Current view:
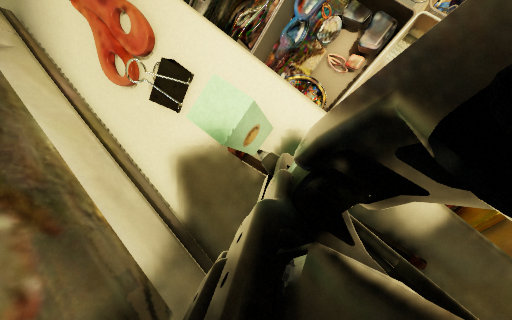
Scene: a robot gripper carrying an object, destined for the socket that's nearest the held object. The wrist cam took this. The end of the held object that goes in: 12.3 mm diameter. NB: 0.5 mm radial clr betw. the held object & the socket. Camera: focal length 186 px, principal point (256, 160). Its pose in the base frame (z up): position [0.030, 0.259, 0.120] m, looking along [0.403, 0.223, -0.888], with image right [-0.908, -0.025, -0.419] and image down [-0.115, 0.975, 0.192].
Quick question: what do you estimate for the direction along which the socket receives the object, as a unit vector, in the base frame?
[0.87, -0.49, 0.00]
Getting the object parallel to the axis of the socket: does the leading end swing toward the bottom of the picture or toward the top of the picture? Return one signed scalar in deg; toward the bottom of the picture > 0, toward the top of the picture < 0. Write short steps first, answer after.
Leading end at (258, 150)
50 mm back along its center line: (323, 207)
If it were straight, that would be at (327, 200)
The difference has a component of 6.7 px toward the bottom of the picture
At about 1.84 px/mm, that's 6.7 / 1.84 = 3.6 mm
Its tail end leans asin(3.6 / 50) = 4° that way, so its leading end points toward the top of the picture
Answer: 4
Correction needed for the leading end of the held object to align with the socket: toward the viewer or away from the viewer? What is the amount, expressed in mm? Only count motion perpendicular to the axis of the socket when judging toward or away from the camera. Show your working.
Leading end at (258, 150), socket at (251, 135)
Gap along the axis ≈ 7.6 mm
Pushed straight in, it lands at (248, 143)
Its miss has a component of 2.3 px away from the viewer
Scale that way ≈ 0.52 px/mm
Offset = 2.3 / 0.52 = 4.4 mm
Answer: toward, 4.4 mm
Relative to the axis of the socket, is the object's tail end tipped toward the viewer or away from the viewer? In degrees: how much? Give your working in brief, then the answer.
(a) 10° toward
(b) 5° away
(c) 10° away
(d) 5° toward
If it were straight, the object would be seen about 75° from end-on
It's seen about 65° from end-on
Its tail end leans 75 - 65 = 10° toward the viewer, so its leading end points away from the viewer
Answer: a
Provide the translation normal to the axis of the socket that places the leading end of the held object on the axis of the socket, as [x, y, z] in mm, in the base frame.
[-3.1, -5.5, 2.3]
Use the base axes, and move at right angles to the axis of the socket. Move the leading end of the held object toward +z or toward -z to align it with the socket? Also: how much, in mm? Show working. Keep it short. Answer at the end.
Move toward the bottom of the picture ≈ -5.2 mm, along [0.46, 0.82, 0.34]
Move away from the viewer ≈ -4.3 mm, along [0.17, 0.29, -0.94]
z: -5.2 × 0.34 + -4.3 × -0.94 = 2.3 mm
Answer: +z, 2.3 mm
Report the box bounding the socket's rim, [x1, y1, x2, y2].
[244, 126, 258, 144]
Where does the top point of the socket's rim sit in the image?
(258, 126)
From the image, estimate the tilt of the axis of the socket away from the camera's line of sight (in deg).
71°
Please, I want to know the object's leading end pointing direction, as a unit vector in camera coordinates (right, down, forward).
[-0.68, -0.61, 0.40]
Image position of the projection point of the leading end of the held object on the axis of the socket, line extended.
(261, 142)
